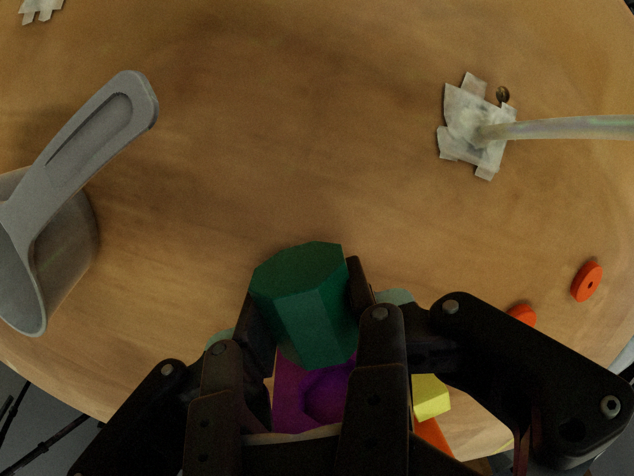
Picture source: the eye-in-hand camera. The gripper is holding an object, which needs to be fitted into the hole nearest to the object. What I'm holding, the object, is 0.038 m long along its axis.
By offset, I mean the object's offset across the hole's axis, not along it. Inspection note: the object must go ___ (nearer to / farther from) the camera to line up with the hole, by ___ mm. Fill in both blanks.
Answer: Nearer to, 8.8 mm

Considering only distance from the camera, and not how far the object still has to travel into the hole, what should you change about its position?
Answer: Move it closer to the camera

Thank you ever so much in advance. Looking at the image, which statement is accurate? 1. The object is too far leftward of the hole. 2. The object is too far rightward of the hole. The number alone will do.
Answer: 2

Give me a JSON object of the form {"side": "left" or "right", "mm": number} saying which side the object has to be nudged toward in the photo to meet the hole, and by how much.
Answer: {"side": "left", "mm": 5.0}

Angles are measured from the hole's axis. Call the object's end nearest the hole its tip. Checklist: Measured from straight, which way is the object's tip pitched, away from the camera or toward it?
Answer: The tip is pitched 3° toward the camera.

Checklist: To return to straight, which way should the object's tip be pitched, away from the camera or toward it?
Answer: The tip should be pitched 3° away from the camera.
